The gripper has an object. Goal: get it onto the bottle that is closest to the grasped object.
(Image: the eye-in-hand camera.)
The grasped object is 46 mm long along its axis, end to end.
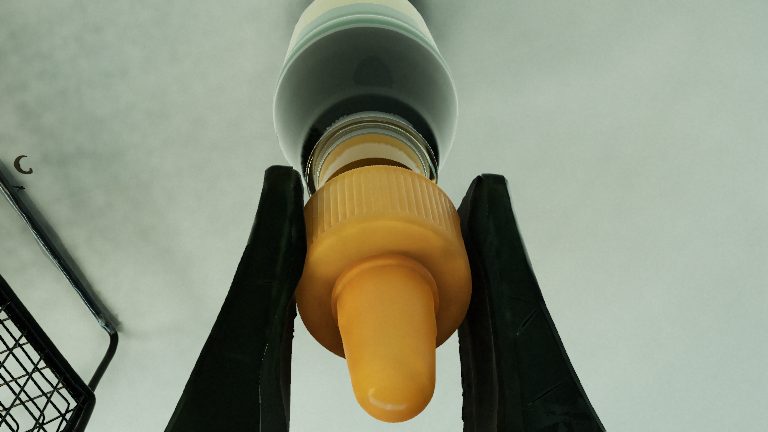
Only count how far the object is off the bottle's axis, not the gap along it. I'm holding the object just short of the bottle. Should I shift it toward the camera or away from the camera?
I should shift it away from the camera.
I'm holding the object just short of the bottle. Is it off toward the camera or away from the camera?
It's off toward the camera.
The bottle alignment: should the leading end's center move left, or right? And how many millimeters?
Left, 0.4 mm
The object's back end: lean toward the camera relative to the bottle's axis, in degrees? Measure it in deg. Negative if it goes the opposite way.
-2
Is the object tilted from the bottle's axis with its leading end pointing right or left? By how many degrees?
Left, 1°
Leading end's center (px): (378, 240)
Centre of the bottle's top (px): (374, 211)
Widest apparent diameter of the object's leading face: 167 px
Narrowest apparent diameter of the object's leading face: 145 px
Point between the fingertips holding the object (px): (381, 192)
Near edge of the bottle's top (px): (369, 157)
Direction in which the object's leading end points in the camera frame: [-0.07, -0.46, 0.88]
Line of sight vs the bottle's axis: 25°
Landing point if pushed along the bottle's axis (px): (374, 194)
